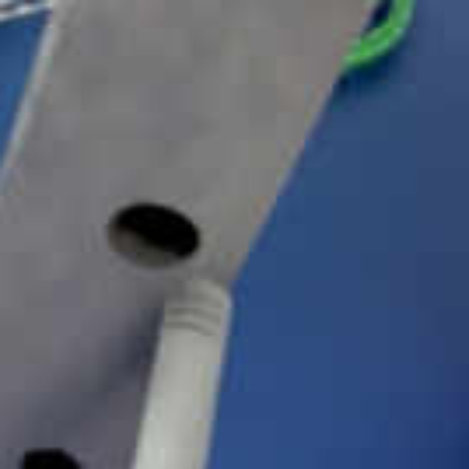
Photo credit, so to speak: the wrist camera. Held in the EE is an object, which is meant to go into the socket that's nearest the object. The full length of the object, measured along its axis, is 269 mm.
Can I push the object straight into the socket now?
No. Move the object 7 mm to the left and 6 mm nearer to the camera. Then guide it straight in.
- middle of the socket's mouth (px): [154, 235]
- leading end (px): [201, 294]
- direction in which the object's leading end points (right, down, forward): [0.09, -0.78, 0.62]
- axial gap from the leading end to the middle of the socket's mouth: 3 mm
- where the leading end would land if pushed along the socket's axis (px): [202, 279]
